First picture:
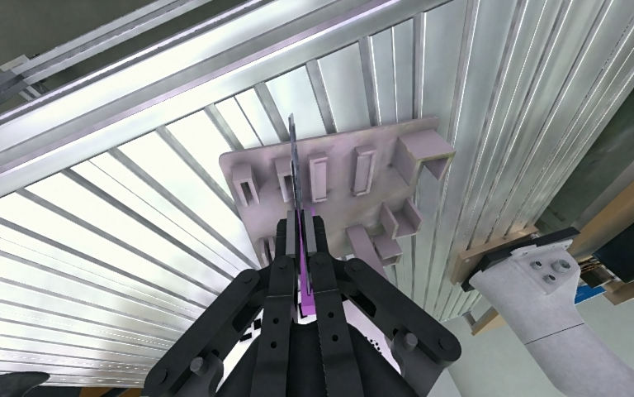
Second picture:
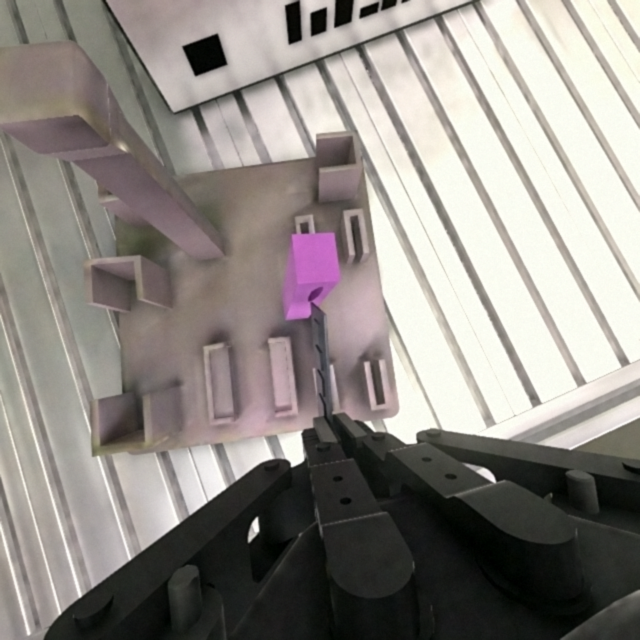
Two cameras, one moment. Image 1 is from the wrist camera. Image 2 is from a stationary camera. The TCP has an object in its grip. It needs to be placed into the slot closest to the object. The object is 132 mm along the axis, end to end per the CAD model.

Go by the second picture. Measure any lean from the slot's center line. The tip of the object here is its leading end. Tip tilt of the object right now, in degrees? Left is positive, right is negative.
-3°

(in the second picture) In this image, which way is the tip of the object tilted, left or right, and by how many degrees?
Right, 3 degrees

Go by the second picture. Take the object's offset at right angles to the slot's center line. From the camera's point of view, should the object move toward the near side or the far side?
Toward the far side.

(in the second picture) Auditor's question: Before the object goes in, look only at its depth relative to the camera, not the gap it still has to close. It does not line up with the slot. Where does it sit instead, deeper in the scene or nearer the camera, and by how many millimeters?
Nearer the camera, 6.1 mm

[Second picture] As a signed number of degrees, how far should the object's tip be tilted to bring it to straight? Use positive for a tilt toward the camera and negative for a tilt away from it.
-22°
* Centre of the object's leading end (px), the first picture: (308, 280)
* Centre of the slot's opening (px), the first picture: (308, 277)
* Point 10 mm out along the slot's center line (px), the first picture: (307, 272)
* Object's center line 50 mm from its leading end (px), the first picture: (303, 230)
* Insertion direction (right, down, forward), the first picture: [0.03, 0.69, 0.73]
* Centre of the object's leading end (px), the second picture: (317, 307)
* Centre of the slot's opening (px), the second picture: (314, 295)
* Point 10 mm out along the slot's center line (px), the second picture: (316, 314)
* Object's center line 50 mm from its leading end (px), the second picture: (323, 402)
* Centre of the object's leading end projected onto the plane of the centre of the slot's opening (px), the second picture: (315, 292)
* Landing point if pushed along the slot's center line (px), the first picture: (309, 284)
